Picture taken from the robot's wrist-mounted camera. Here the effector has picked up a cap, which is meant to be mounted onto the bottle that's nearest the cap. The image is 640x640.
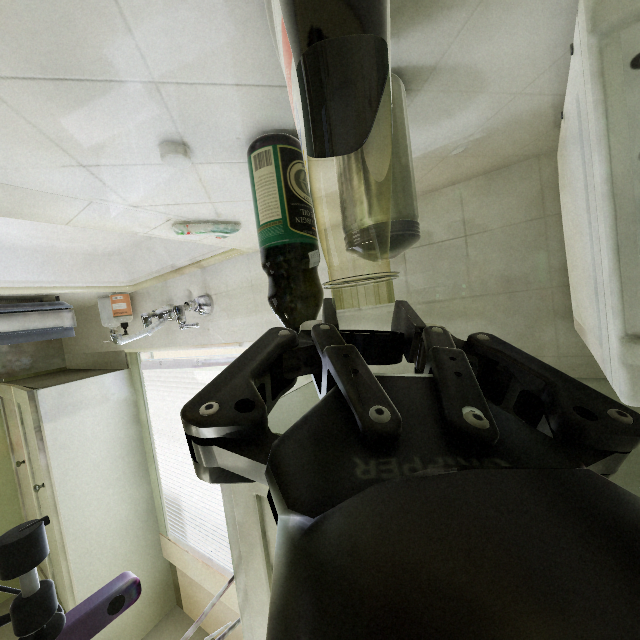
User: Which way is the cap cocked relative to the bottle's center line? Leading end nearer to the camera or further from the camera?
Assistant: Further

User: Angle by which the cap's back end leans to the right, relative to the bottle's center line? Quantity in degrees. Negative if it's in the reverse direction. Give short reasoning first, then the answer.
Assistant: Leading end at x=367, y=331
10 mm back along its center line: x=366, y=348
If it were straight, that would be at x=369, y=348
The difference has a component of 2.9 px to the left
At about 1.78 px/mm, that's 2.9 / 1.78 = 1.6 mm
Its back end leans asin(1.6 / 10) = 9° that way, so its leading end points to the right
Final answer: -9

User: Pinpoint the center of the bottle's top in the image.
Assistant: x=363, y=306

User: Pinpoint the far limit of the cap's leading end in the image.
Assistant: x=366, y=329

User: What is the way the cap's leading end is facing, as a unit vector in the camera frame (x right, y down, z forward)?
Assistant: [0.03, -1.00, -0.02]

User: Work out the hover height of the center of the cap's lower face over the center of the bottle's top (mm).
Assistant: 14.2 mm

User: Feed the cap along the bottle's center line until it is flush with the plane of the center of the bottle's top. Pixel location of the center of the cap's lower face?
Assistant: x=363, y=306
